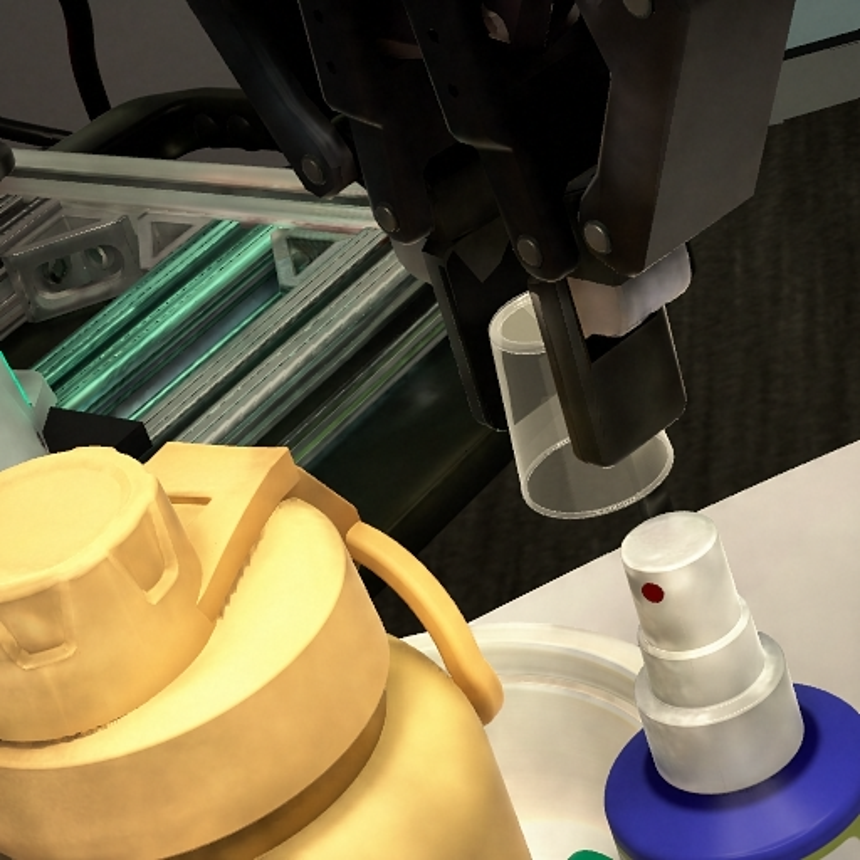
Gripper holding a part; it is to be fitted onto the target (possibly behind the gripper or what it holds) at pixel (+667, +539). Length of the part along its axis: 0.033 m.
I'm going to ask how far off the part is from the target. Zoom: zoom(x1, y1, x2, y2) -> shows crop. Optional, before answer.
zoom(450, 360, 740, 650)
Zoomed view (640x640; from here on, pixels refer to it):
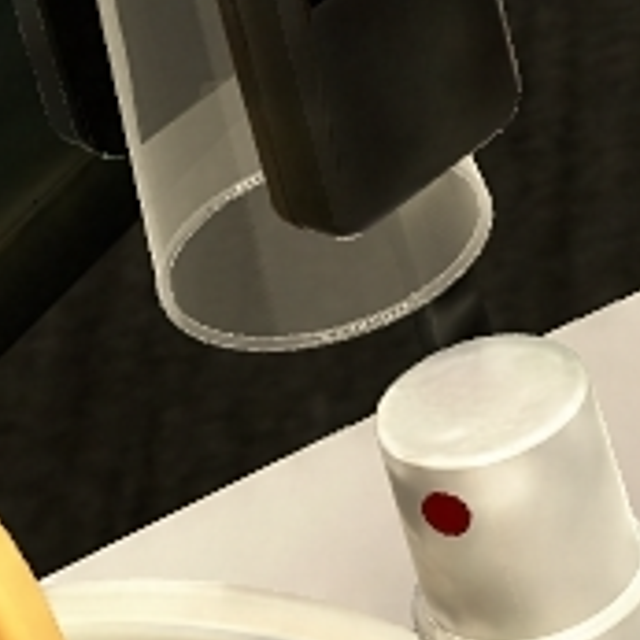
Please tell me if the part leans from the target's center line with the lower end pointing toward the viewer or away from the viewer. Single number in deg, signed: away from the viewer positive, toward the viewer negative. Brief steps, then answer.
Lower end at (325, 249)
10 mm back along its center line: (292, 146)
If it were straight, that would be at (292, 146)
The difference has a component of 0.1 px toward the viewer
At about 6.46 px/mm, that's 0.1 / 6.46 = 0.0 mm
Its rear end leans asin(0.0 / 10) = 0° that way
Final answer: 0
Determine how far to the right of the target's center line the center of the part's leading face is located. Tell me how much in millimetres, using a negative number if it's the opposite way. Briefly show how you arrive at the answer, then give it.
Lower end at (325, 249), target at (479, 396)
Gap along the axis ≈ 12.2 mm
Pushed straight on, it lands at (364, 372)
Its miss has a component of 102.9 px to the left
Scale that way ≈ 12.54 px/mm
Offset = 102.9 / 12.54 = 8.2 mm
Final answer: -8.2
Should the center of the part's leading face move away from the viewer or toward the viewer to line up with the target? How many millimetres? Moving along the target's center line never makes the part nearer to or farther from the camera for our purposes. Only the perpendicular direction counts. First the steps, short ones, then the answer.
Lower end at (325, 249), target at (479, 396)
Gap along the axis ≈ 12.2 mm
Pushed straight on, it lands at (364, 372)
Its miss has a component of 56.7 px away from the viewer
Scale that way ≈ 6.86 px/mm
Offset = 56.7 / 6.86 = 8.3 mm
Final answer: 8.3 mm toward
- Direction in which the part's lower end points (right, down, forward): [0.29, 0.82, 0.49]
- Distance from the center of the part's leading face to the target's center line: 11.7 mm
